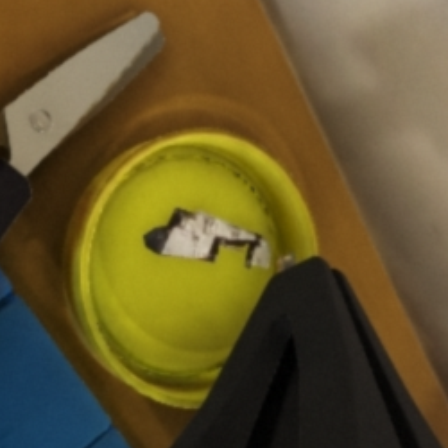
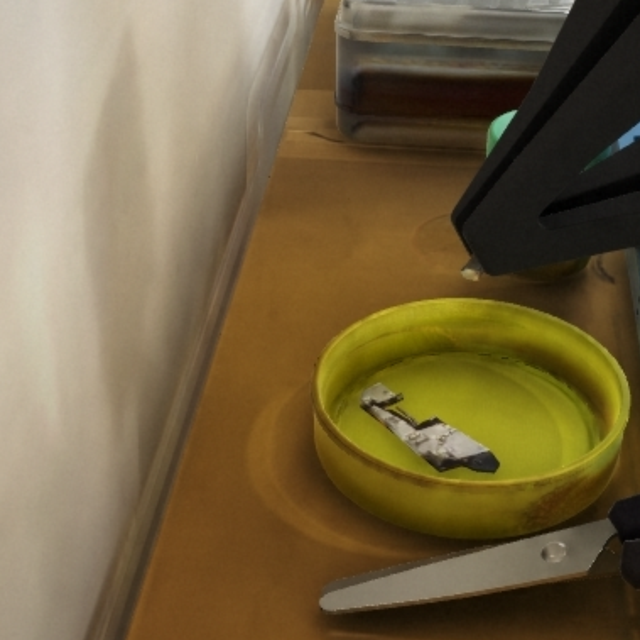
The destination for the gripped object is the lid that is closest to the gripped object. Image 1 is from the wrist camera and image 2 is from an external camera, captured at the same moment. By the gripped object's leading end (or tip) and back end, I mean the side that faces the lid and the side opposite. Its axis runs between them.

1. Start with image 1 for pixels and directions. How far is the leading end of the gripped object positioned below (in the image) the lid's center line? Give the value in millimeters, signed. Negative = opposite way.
-1

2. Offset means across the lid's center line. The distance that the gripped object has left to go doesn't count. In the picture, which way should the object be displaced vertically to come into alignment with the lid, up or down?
Down

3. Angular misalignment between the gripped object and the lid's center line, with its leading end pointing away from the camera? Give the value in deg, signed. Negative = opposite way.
0

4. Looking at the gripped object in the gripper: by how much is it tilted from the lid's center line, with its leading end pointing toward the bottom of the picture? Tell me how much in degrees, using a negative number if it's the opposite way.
-1
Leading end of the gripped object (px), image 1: (284, 272)
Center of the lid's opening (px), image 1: (214, 270)
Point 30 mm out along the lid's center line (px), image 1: (285, 278)
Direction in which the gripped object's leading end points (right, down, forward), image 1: [-0.58, -0.10, 0.81]
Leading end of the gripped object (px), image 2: (475, 272)
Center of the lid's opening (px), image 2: (470, 382)
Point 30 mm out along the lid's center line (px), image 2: (477, 270)
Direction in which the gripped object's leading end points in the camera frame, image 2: [-0.05, 0.87, 0.49]
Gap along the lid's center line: 30 mm
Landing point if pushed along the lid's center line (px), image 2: (468, 385)
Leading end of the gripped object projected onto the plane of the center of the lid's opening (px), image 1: (213, 265)
